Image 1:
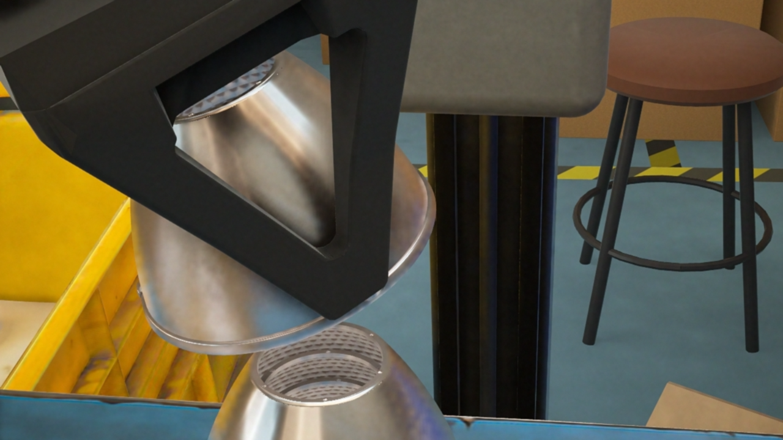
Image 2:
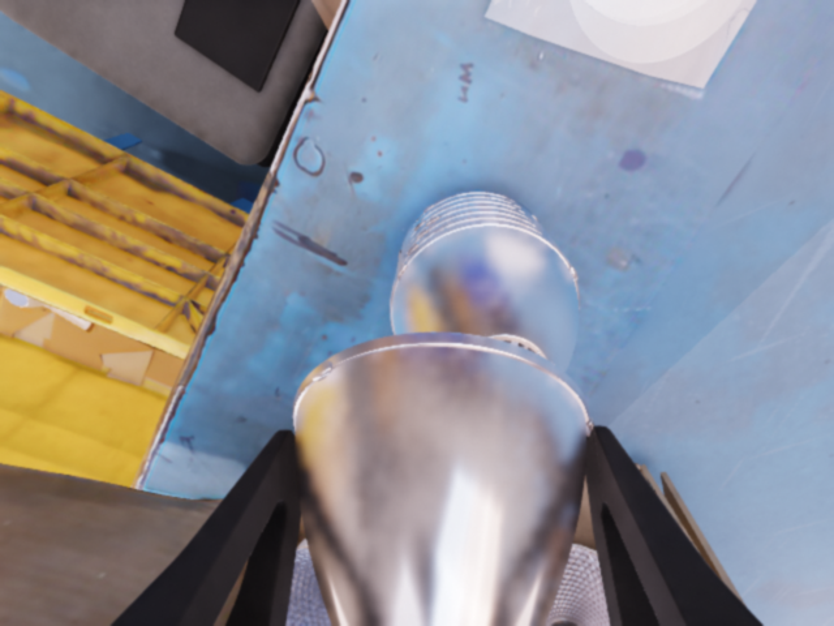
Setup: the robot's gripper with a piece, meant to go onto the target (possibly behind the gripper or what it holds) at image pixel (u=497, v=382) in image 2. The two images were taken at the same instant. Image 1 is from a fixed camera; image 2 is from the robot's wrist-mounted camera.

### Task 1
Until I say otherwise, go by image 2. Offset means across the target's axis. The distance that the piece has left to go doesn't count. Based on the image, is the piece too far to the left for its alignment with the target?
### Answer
Yes
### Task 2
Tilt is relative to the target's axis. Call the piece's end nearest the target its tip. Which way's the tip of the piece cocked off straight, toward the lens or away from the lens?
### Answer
Toward
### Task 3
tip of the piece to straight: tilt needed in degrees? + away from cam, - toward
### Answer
+16°
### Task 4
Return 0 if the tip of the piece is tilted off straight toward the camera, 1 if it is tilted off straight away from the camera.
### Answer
0
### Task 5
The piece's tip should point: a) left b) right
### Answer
a
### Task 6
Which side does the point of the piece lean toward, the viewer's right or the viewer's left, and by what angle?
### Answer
The viewer's right, 3°
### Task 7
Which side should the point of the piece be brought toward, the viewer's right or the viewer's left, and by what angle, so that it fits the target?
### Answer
The viewer's left, 3°
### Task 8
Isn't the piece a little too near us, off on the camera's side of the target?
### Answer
Yes
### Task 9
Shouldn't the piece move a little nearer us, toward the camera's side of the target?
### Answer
No
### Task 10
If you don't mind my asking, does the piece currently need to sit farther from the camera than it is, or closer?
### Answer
farther
